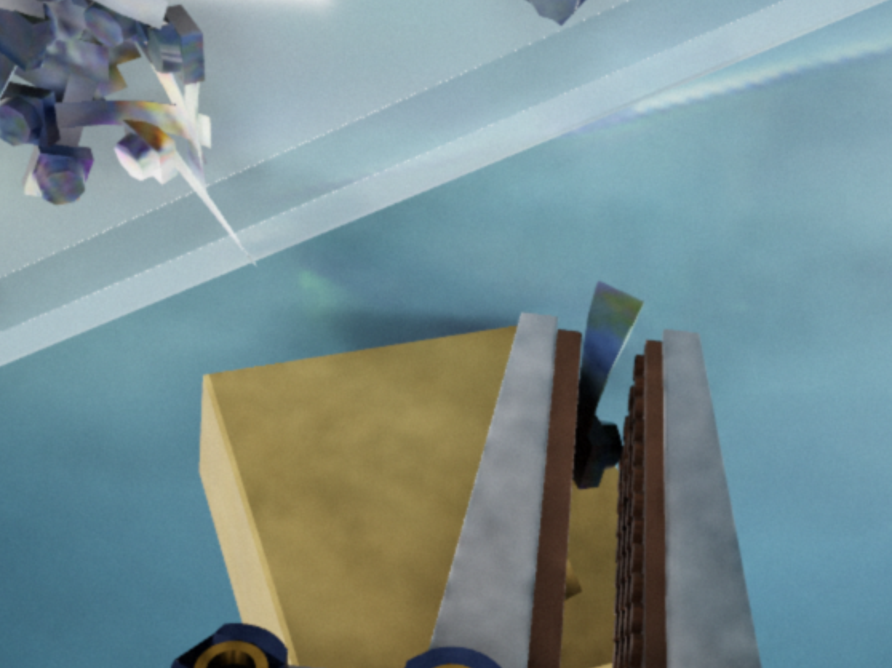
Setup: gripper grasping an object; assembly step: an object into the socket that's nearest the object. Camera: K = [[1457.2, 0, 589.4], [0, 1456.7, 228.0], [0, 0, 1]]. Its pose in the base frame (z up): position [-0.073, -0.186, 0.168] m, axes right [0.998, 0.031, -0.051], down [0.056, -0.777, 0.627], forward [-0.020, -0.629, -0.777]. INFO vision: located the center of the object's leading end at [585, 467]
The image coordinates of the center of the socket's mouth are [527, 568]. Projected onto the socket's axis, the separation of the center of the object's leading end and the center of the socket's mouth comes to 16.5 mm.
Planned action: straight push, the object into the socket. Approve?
No. Tilt the object's tail end 5° closer to the camera, pivoting on its leading end. Shift the object 3.7 mm left and 4.8 mm closer to the camera. Then guide it straight in.
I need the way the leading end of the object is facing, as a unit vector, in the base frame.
[-0.18, -0.98, 0.08]
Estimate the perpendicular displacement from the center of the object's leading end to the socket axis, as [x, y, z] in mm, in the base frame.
[-4.3, 0.7, 4.3]
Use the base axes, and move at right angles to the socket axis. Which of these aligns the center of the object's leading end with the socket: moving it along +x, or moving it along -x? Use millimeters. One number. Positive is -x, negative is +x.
4.3
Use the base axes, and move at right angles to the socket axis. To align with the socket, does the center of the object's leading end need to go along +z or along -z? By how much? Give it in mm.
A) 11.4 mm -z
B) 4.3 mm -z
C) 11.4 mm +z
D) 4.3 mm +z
D
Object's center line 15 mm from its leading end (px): [611, 379]
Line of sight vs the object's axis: 47°
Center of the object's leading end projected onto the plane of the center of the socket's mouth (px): [561, 547]
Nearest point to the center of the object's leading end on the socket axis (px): [549, 486]
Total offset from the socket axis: 6.1 mm
